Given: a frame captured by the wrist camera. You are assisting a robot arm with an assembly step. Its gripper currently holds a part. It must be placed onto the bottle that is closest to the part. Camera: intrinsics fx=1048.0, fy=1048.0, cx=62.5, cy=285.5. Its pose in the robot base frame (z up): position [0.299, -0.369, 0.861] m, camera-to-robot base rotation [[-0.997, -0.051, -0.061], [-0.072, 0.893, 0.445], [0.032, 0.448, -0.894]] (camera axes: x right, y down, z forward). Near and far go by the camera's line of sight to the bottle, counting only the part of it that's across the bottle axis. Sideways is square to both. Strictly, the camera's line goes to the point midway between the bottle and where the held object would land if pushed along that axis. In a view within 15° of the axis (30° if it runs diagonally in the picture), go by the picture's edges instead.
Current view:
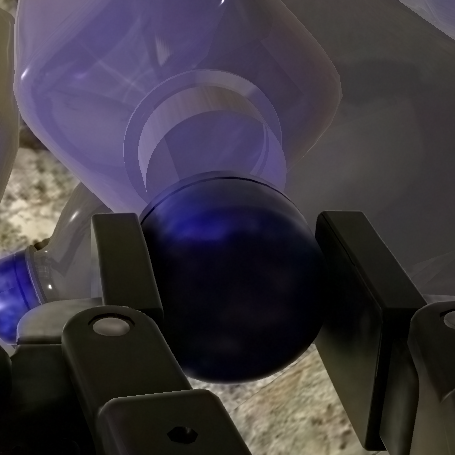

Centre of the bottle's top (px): (216, 178)
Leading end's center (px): (217, 256)
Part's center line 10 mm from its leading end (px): (226, 282)
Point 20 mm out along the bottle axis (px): (235, 221)
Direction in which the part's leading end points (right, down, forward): [-0.02, -0.43, 0.90]
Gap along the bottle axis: 22.1 mm
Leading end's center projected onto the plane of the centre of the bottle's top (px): (197, 206)
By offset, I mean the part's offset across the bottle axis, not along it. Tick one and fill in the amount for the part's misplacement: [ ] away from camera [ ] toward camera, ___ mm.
Away from camera, 3.8 mm
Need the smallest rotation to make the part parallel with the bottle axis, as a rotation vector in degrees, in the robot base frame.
[-1, -1, 0]
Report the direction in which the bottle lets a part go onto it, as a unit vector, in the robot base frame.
[0.00, 0.00, -1.00]
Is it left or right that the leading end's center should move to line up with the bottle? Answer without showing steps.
Right
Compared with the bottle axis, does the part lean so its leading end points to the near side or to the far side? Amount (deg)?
1 deg to the far side
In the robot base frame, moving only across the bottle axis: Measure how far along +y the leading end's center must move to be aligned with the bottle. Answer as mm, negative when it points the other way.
-5.8
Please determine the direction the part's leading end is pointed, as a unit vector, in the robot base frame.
[-0.01, 0.02, -1.00]
